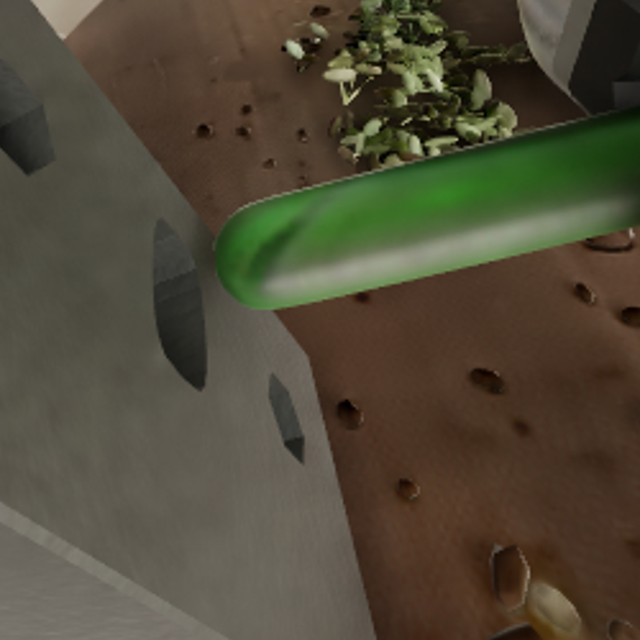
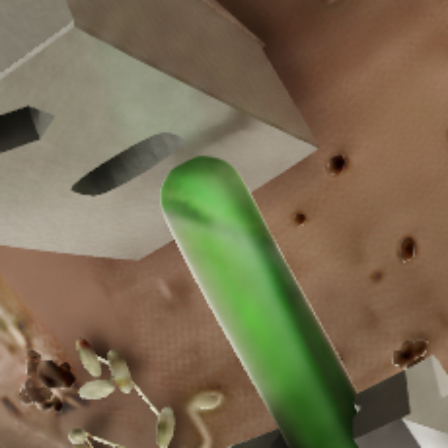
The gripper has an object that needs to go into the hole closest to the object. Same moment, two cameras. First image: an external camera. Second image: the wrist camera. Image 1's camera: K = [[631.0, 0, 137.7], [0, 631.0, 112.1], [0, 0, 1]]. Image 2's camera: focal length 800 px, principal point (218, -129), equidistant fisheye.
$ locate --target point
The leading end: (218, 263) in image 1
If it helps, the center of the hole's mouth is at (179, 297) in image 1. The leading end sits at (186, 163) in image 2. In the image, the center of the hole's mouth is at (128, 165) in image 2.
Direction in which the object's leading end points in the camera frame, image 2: [-0.43, -0.76, 0.49]
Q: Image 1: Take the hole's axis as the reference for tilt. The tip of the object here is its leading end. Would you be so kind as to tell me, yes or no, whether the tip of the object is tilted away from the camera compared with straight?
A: No
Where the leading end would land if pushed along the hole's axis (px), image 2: (178, 148)
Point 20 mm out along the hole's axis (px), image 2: (175, 266)
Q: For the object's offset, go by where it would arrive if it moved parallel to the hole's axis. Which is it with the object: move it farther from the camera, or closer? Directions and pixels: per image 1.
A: Move it closer to the camera, 9.5 mm.
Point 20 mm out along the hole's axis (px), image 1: (337, 238)
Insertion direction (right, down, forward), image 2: [-0.43, -0.67, 0.61]
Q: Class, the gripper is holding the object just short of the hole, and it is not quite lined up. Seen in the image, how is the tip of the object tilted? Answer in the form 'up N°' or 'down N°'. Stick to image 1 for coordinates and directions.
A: up 8°
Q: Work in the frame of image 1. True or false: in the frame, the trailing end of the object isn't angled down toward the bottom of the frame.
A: False
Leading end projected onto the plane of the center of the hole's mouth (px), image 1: (197, 272)
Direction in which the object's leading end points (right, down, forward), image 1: [-0.91, 0.29, 0.29]
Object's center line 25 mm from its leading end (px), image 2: (249, 289)
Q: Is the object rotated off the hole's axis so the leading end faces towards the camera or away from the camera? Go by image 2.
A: Towards
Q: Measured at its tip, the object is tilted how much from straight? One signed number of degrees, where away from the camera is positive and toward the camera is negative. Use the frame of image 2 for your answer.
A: -8°
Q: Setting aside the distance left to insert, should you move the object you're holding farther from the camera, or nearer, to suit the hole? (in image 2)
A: Nearer
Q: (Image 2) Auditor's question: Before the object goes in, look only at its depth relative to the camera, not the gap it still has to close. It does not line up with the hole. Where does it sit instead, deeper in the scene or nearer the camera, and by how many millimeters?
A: Deeper in the scene, 2.3 mm
